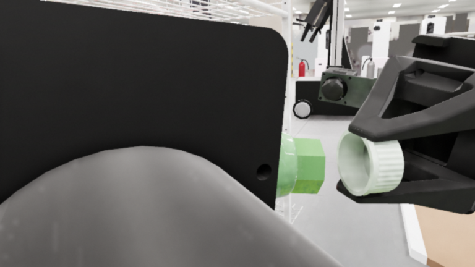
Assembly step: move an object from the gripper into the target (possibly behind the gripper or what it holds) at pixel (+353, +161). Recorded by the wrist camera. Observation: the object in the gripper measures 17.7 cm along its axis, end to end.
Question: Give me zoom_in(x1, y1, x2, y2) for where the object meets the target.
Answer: zoom_in(250, 90, 390, 230)
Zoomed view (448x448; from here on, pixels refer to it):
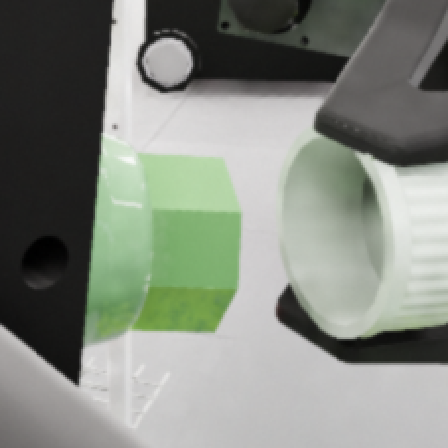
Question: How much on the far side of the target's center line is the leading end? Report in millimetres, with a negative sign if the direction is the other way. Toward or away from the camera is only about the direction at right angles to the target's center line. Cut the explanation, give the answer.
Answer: 0.5
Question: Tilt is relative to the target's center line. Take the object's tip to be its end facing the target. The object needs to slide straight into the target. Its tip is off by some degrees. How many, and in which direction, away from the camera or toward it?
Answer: 2 degrees, toward the camera.
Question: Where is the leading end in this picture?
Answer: (205, 241)
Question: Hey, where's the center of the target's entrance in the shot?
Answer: (330, 230)
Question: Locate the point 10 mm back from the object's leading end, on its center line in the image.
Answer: (140, 238)
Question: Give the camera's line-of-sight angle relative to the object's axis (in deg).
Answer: 69
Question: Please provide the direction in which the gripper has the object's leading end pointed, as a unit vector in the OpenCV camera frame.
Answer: [0.99, 0.05, 0.12]
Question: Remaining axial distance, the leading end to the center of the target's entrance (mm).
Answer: 19.7 mm
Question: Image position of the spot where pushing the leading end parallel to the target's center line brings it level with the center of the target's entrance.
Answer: (328, 229)
